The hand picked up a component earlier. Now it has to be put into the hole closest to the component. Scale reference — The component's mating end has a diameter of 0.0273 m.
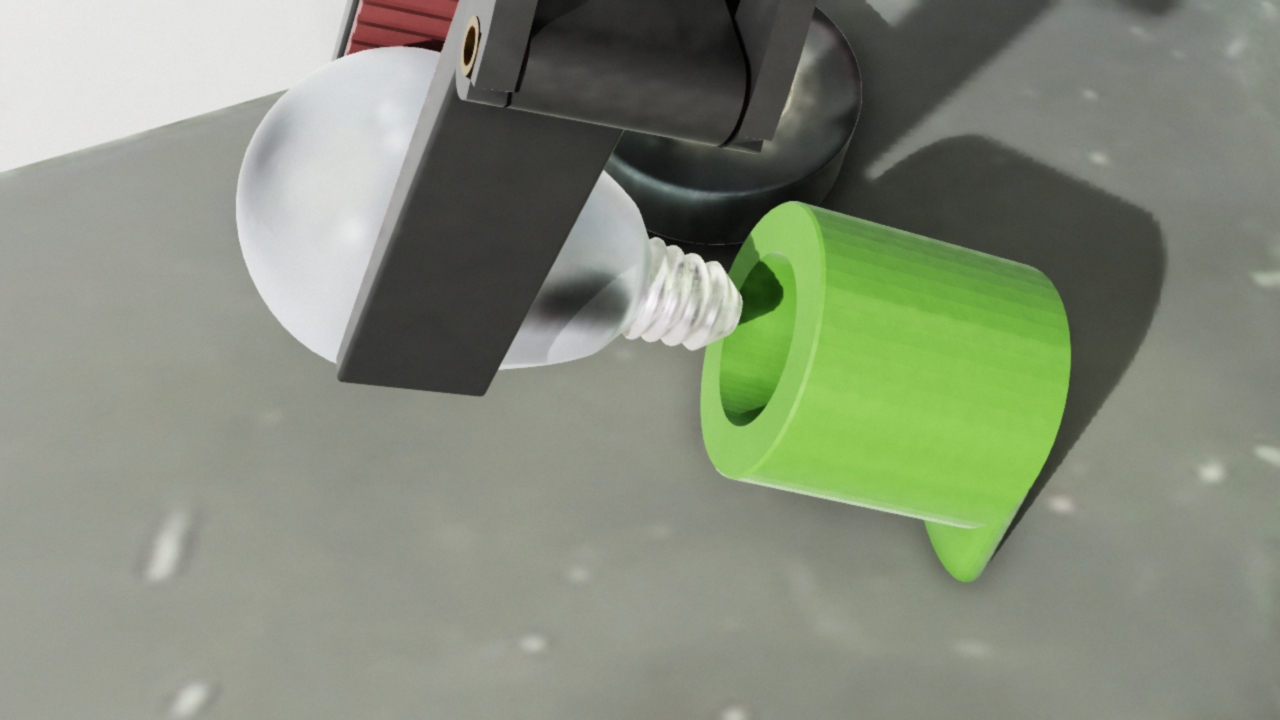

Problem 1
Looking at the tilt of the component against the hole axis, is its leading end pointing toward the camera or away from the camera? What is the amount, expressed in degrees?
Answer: away, 3°
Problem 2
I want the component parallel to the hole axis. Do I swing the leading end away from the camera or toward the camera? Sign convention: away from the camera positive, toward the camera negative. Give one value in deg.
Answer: -3
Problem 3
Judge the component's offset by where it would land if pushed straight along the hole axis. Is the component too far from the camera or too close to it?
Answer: Too far from the camera, by 3 mm.
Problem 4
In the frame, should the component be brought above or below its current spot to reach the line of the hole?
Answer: Below
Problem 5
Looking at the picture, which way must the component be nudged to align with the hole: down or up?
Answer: Down
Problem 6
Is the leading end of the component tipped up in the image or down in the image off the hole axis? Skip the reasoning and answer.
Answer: down
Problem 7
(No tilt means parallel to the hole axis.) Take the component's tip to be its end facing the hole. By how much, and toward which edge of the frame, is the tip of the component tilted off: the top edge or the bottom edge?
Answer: 3° toward the bottom edge
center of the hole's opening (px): (756, 338)
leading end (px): (737, 315)
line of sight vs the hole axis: 68°
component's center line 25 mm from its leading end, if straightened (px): (604, 282)
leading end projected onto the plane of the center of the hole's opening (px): (754, 320)
